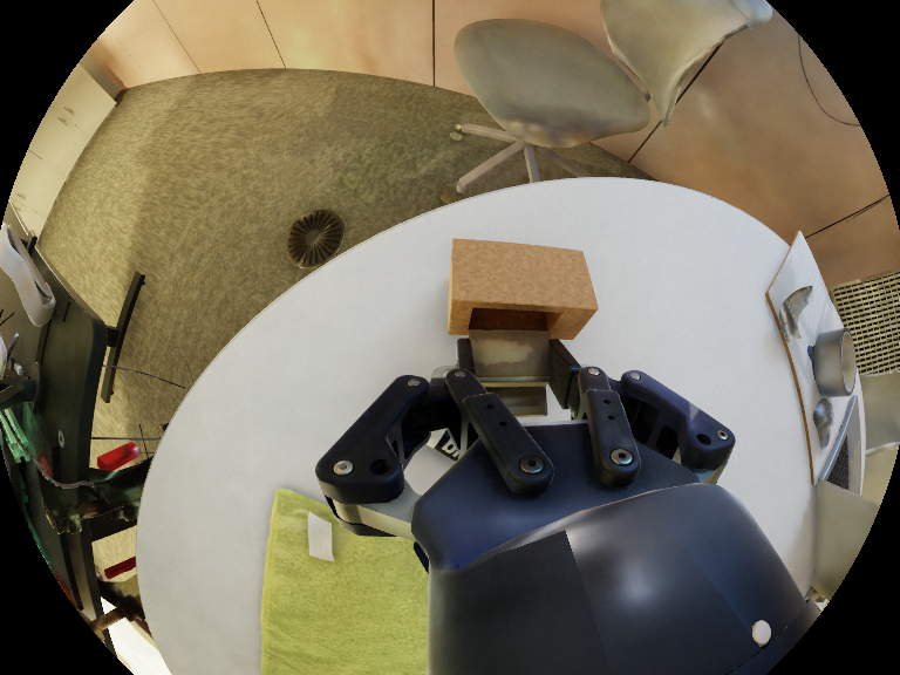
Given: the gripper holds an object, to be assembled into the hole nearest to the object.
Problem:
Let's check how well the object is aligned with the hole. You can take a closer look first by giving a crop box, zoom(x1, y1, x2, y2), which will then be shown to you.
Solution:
zoom(400, 260, 570, 430)
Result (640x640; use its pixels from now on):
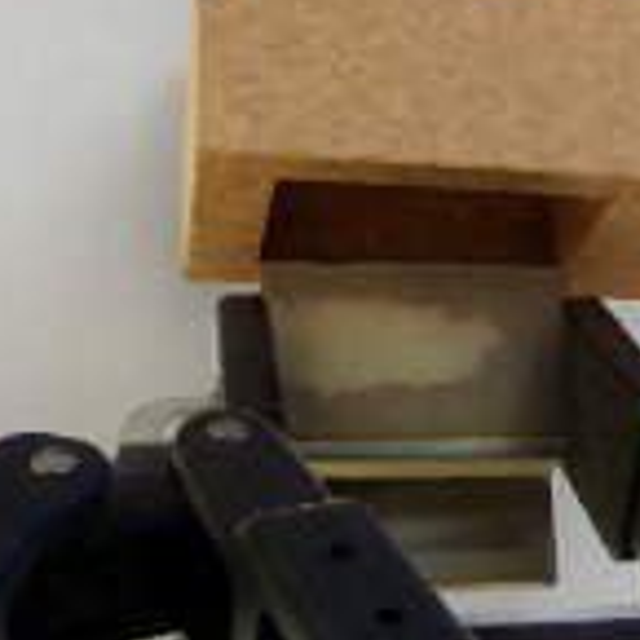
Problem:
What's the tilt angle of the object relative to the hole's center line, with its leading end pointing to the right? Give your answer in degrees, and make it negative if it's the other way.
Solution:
0
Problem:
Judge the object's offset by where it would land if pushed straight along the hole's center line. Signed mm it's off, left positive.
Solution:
4.3 mm
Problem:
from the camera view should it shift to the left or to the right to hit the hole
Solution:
to the right
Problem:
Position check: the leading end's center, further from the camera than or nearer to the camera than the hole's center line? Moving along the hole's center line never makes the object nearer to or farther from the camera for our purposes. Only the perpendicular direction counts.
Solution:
Further
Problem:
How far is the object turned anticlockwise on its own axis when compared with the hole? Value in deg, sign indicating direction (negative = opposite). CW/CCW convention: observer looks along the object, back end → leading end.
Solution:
1
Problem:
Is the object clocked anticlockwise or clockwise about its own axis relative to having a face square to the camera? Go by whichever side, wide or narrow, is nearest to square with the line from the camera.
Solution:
Clockwise
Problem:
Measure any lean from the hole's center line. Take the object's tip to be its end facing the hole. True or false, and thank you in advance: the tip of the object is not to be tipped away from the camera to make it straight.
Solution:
False
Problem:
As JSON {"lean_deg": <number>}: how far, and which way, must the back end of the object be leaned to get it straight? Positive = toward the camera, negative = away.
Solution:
{"lean_deg": 5}
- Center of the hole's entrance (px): [430, 231]
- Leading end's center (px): [404, 287]
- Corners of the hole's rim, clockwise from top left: [275, 178], [613, 198], [560, 276], [256, 262]
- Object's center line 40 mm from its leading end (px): [422, 566]
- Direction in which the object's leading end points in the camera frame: [0.00, -0.92, 0.38]
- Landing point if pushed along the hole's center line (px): [403, 266]
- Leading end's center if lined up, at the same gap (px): [432, 253]
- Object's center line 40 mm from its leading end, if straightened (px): [421, 561]
